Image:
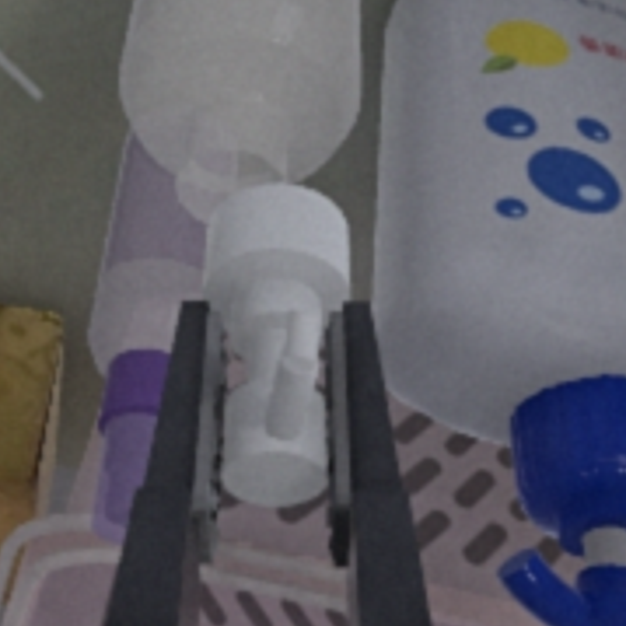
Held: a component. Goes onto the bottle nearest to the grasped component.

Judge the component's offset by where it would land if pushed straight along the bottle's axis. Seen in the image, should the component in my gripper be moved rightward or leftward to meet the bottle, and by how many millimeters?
Leftward, 9 mm
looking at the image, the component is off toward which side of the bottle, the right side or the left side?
the right side
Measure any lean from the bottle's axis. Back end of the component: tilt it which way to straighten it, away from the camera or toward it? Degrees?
Away from the camera, 2.2°
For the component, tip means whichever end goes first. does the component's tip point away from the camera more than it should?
yes
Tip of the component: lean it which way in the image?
Right
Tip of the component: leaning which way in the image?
Left
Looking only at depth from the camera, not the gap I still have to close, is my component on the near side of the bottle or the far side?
It's on the far side.
